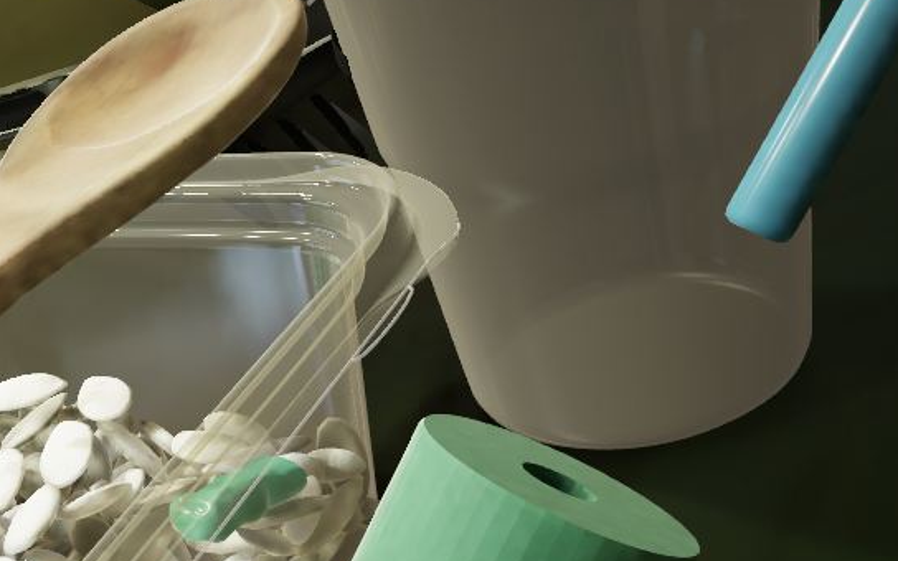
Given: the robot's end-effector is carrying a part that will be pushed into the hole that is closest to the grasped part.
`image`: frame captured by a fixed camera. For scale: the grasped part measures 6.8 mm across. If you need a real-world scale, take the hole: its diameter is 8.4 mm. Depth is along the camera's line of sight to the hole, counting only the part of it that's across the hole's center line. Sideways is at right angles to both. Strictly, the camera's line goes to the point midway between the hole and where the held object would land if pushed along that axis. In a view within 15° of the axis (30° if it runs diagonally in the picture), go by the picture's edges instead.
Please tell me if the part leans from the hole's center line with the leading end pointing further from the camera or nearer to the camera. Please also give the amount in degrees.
1 deg further
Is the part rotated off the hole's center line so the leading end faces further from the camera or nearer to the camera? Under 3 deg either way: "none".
none
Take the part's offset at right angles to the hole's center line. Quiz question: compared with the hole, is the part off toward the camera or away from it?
Away from it
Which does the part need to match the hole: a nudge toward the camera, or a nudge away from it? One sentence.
It needs a nudge toward the camera.
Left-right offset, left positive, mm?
-5.3 mm
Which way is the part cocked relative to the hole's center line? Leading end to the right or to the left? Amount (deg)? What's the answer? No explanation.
1 deg left
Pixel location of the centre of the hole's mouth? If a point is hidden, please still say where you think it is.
[559, 481]
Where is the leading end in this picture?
[753, 232]
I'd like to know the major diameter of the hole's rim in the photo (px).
83
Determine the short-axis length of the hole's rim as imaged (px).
16
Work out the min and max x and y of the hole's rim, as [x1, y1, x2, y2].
[521, 462, 596, 501]
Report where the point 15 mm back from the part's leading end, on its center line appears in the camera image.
[834, 90]
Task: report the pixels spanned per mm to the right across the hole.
9.9
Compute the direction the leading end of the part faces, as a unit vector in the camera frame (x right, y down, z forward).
[-0.38, 0.87, 0.33]
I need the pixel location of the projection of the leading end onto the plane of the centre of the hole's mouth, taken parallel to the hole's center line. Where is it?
[609, 499]
